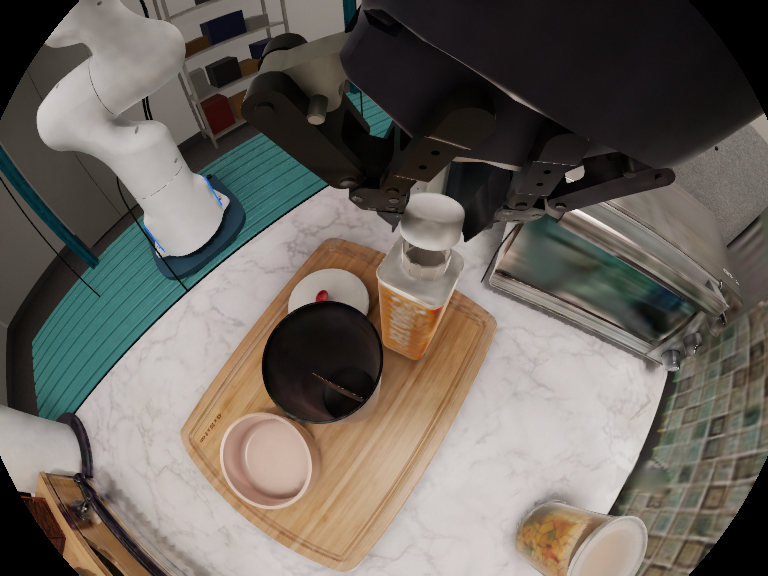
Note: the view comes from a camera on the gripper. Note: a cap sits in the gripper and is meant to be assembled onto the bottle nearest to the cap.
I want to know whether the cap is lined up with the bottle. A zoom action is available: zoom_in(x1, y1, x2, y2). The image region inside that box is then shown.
zoom_in(370, 160, 490, 280)
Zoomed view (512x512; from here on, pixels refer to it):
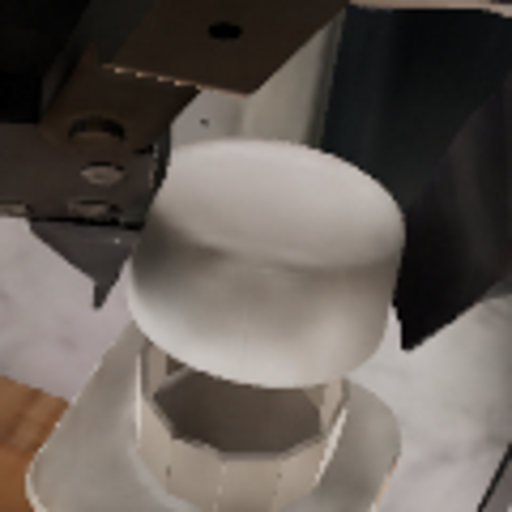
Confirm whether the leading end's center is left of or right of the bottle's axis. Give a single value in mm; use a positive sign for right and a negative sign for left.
-0.1
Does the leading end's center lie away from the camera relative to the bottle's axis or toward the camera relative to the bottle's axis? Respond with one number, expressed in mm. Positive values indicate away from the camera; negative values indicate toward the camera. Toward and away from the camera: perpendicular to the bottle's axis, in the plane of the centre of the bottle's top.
0.2
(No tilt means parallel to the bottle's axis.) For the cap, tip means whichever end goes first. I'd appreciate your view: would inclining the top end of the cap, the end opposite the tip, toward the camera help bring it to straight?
Yes
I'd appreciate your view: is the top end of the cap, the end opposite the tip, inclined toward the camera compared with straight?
No
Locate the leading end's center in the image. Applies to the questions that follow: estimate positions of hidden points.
[255, 308]
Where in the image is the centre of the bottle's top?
[244, 373]
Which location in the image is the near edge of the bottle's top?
[228, 462]
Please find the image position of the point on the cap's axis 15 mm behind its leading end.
[270, 229]
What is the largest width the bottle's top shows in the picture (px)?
214 px
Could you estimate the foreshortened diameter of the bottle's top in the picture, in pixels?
167 px
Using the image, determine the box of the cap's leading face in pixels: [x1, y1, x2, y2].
[126, 238, 383, 392]
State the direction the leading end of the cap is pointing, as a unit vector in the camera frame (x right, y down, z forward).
[-0.05, 0.69, 0.72]
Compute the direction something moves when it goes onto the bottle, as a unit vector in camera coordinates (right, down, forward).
[0.01, 0.49, 0.87]
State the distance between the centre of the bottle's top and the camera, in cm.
21.2 cm
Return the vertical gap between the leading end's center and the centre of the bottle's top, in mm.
17.0 mm
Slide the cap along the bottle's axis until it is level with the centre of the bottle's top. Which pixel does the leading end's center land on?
[244, 373]
